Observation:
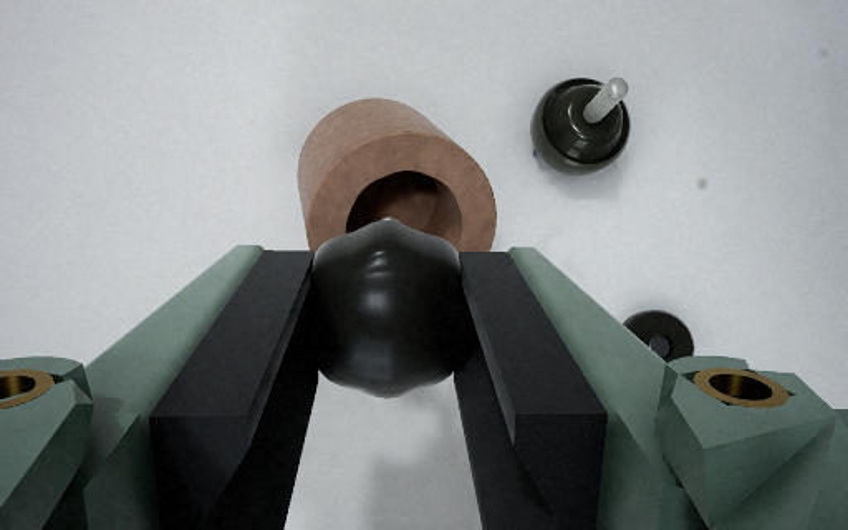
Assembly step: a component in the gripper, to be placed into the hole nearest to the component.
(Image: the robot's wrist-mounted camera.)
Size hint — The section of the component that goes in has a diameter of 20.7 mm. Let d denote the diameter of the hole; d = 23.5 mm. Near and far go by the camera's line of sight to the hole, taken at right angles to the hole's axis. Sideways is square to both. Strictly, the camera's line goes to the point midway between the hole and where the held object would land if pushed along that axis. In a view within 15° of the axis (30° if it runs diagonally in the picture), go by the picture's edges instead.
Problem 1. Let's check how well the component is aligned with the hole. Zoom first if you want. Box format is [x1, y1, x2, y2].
[210, 80, 550, 420]
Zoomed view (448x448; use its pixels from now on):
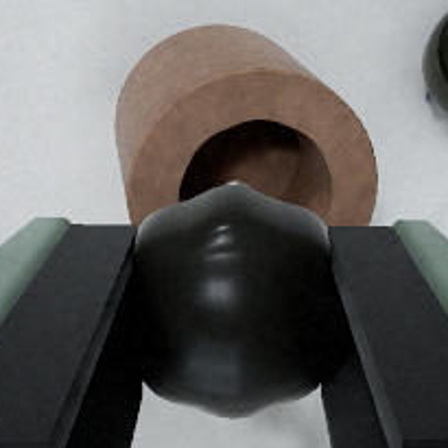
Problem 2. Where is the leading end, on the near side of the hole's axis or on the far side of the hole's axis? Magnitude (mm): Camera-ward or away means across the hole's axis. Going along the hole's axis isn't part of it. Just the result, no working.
4 mm to the near side
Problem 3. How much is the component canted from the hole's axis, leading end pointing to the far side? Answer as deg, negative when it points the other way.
0
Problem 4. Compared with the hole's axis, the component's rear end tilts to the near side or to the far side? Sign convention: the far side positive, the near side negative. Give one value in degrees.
0
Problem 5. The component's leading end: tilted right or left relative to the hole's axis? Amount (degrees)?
12° right
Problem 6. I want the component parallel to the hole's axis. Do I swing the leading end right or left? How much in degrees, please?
12° left
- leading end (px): (235, 199)
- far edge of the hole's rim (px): (289, 257)
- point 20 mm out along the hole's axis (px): (286, 247)
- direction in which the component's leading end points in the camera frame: [-0.04, -0.48, 0.88]
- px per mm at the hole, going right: 6.7
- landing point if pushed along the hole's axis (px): (227, 184)
